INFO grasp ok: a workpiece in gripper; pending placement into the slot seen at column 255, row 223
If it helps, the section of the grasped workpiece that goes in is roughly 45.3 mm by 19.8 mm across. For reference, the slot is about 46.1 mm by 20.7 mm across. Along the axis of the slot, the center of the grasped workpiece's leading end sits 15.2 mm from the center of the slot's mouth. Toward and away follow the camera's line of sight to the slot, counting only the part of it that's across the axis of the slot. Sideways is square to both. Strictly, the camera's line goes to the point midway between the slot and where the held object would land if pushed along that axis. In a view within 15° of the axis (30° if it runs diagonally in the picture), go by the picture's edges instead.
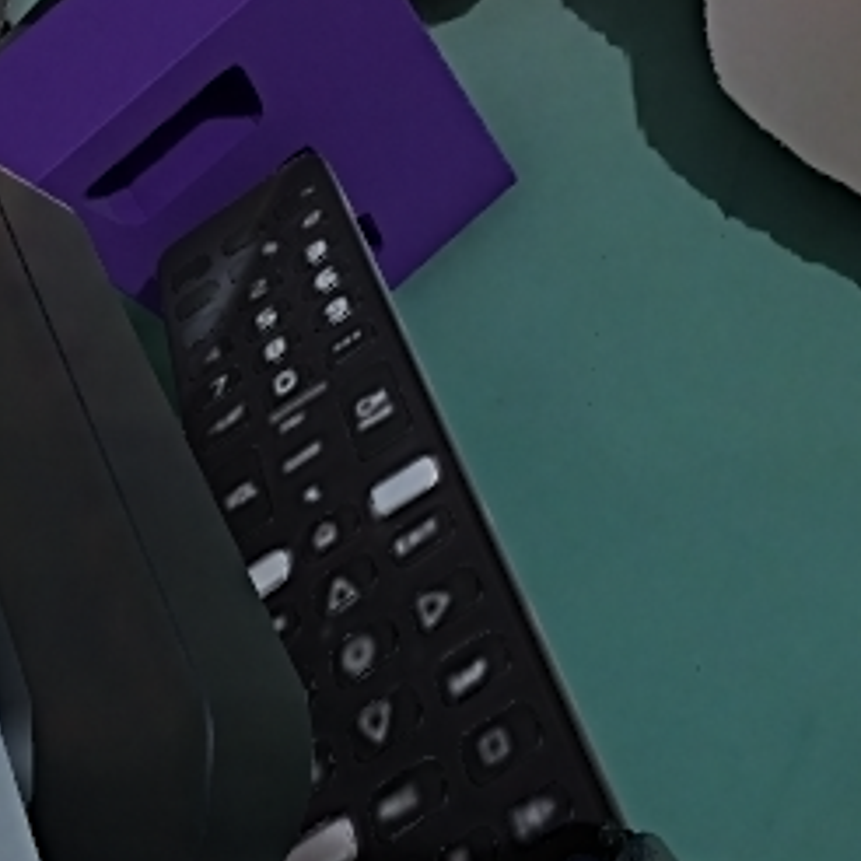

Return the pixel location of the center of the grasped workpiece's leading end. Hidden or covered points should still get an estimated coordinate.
(254, 222)
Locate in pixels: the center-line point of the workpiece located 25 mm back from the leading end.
(276, 292)
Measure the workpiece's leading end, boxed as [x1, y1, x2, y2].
[163, 152, 333, 284]
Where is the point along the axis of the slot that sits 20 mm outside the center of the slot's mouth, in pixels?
(294, 275)
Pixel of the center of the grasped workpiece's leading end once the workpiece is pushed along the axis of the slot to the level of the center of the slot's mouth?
(224, 182)
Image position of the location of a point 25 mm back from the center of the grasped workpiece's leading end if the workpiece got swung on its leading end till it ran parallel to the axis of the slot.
(308, 296)
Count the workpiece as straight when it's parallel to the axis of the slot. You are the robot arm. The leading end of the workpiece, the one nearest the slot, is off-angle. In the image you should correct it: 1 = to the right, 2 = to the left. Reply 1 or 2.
2
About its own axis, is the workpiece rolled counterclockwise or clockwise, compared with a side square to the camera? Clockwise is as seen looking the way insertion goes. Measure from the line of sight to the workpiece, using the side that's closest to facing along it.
counterclockwise
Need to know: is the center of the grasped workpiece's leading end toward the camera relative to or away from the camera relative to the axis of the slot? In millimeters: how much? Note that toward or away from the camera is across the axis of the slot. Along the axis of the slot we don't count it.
toward, 19 mm
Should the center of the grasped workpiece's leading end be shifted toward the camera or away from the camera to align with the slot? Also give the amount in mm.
away, 19 mm
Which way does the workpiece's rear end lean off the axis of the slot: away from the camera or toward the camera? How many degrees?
toward, 15.3°
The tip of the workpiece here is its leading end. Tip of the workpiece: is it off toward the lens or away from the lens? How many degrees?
Away from the lens, 15.3°
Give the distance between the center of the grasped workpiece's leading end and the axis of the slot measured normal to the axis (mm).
19 mm
